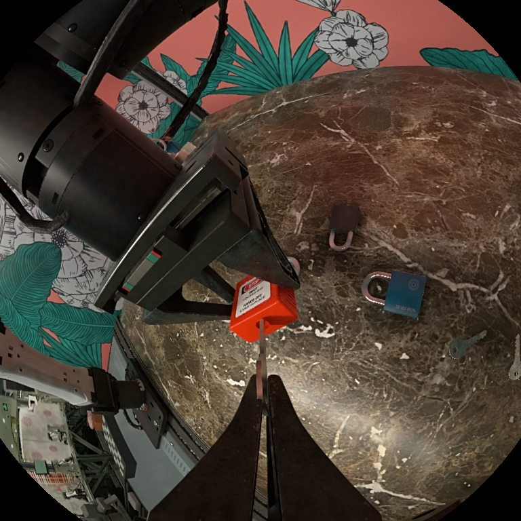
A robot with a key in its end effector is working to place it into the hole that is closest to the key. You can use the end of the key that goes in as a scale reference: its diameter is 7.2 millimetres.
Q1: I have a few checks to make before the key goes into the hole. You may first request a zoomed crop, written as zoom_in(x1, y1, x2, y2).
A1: zoom_in(210, 270, 310, 370)
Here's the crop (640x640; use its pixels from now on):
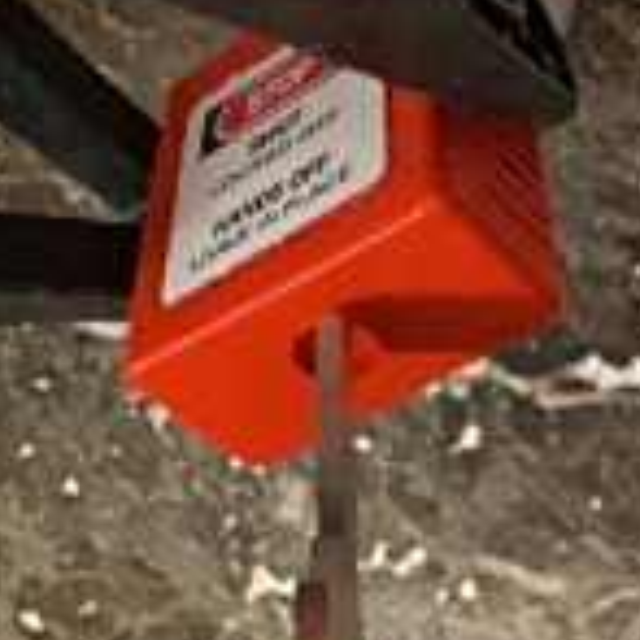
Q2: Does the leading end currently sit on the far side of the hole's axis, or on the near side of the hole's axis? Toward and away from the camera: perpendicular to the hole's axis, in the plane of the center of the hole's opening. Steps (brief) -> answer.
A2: Leading end at x=335, y=327, hole at x=336, y=353
Gap along the axis ≈ 1.3 mm
Pushed straight in, it lands at x=335, y=317
Its miss has a component of 35.9 px to the near side
Scale that way ≈ 7.18 px/mm
Offset = 35.9 / 7.18 = 5.0 mm
=> near side
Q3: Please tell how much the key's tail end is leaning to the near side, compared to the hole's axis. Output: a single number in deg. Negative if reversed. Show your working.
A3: If it were straight, the key would be seen about 48° from end-on
It's seen about 41° from end-on
Its tail end leans 48 - 41 = 7° to the near side, so its leading end points to the far side
=> 7
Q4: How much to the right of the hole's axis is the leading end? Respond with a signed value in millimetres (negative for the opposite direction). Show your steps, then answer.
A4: Leading end at x=335, y=327, hole at x=336, y=353
Gap along the axis ≈ 1.3 mm
Pushed straight in, it lands at x=335, y=317
Its miss has a component of 1.7 px left
Scale that way ≈ 11.0 px/mm
Offset = 1.7 / 11.0 = 0.2 mm
=> -0.2
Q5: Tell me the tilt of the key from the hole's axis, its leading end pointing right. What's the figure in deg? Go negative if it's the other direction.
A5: -1
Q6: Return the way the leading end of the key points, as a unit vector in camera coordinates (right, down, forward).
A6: [0.00, -0.42, 0.91]
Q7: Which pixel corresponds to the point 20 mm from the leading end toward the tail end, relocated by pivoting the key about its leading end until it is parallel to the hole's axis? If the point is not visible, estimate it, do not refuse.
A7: x=331, y=511
